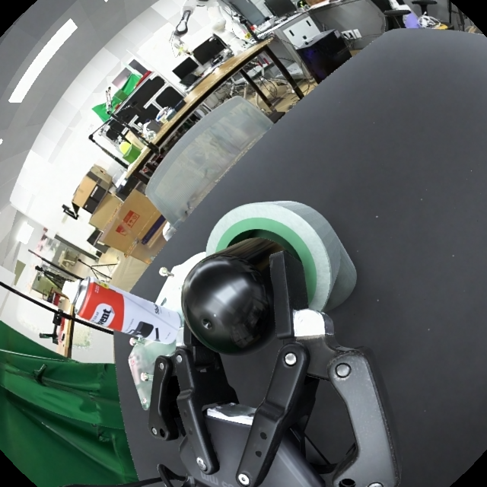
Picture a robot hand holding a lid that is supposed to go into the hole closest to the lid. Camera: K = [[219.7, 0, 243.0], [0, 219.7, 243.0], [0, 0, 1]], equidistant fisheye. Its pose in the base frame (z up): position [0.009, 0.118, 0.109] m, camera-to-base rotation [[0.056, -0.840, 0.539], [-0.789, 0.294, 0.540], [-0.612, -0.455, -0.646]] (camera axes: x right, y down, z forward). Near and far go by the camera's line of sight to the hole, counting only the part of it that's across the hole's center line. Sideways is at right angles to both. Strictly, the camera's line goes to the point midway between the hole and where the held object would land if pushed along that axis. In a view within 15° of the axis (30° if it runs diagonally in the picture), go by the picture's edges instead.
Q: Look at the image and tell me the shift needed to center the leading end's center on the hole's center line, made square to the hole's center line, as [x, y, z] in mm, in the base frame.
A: [2.4, 0.9, 2.0]
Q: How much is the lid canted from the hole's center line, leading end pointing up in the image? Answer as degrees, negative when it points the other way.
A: +1
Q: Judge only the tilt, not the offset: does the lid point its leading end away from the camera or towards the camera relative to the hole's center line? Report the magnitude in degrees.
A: away, 1°
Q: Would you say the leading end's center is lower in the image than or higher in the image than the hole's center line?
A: lower
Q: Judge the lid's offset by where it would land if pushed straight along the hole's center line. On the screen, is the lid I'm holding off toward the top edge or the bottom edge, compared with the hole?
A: bottom
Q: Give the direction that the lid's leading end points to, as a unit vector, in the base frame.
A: [0.66, 0.02, -0.75]
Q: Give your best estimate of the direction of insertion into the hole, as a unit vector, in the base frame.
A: [0.65, 0.00, -0.76]
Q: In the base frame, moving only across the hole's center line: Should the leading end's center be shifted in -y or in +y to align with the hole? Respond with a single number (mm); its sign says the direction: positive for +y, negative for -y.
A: +0.9
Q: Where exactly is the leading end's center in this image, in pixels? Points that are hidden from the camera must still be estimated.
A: [260, 280]
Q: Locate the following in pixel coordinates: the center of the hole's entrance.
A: [260, 275]
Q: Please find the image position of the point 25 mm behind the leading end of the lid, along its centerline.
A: [240, 297]
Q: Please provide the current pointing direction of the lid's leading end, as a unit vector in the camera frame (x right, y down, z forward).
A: [0.49, -0.20, 0.85]
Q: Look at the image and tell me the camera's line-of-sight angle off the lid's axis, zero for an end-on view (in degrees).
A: 33°
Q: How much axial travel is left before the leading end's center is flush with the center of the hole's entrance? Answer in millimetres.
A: 3.0 mm
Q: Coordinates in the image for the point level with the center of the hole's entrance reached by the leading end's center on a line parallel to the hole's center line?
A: [262, 279]
